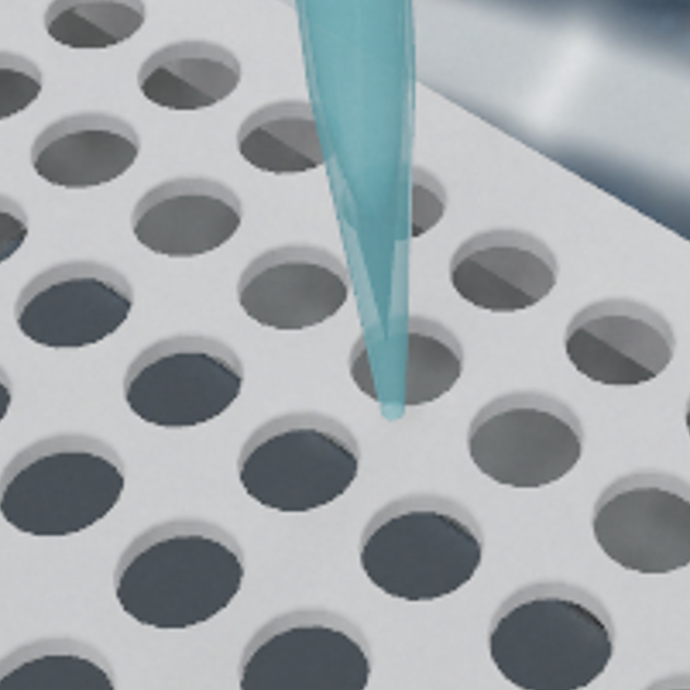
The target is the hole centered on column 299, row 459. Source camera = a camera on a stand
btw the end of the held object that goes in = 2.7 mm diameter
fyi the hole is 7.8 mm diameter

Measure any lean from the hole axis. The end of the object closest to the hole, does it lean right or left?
It leans right.
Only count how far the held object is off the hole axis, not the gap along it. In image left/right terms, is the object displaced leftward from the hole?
No
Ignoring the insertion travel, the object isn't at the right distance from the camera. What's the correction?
Bring it closer to the camera.
